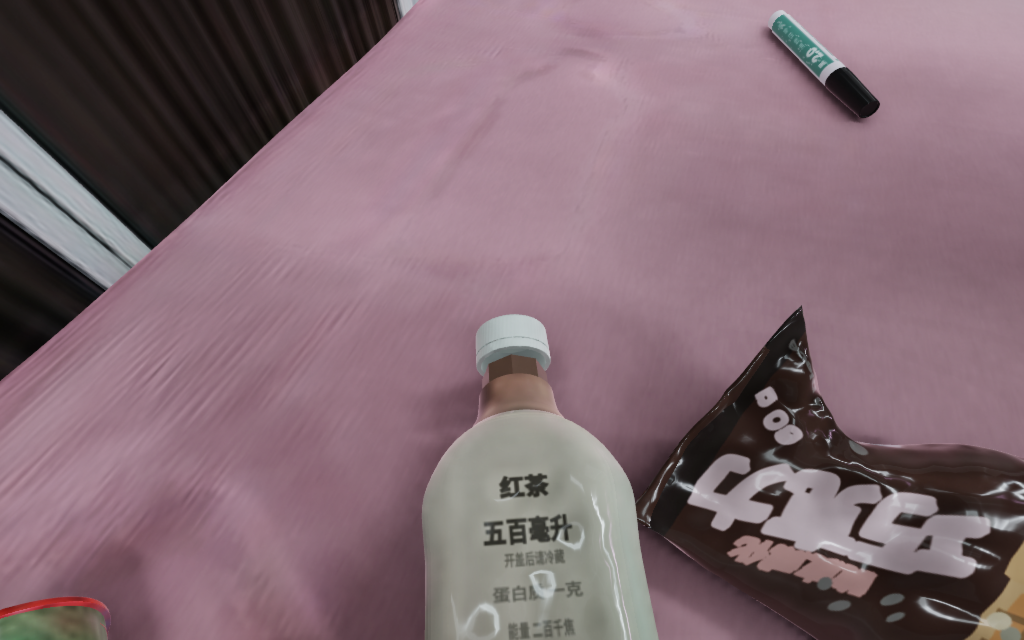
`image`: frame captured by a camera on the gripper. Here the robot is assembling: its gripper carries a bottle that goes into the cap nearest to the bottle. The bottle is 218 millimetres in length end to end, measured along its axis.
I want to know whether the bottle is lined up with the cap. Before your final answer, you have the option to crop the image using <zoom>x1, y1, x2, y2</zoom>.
<zoom>340, 230, 700, 590</zoom>
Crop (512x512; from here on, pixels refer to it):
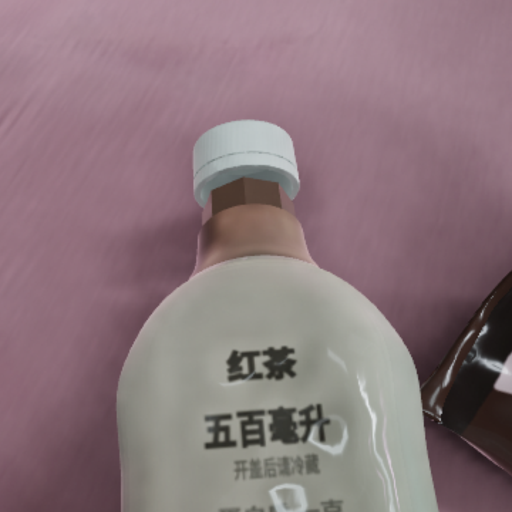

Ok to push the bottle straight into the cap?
Not yet. Swing the bottle's rear end 14° away from the viewer, pivoting on its leading end. Move the bottle 3.7 mm away from the viewer. Then push it straight in.

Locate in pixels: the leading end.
x=247, y=208

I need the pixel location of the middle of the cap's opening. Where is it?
x=247, y=192

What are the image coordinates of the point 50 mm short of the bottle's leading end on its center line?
x=263, y=379

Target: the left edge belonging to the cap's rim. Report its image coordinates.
x=200, y=196

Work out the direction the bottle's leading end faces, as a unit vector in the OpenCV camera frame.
[-0.07, -0.66, 0.75]

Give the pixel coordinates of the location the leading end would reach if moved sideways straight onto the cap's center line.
x=249, y=214

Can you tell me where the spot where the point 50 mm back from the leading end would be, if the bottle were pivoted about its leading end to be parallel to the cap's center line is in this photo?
x=264, y=398

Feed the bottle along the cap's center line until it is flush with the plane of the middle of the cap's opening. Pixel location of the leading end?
x=245, y=186
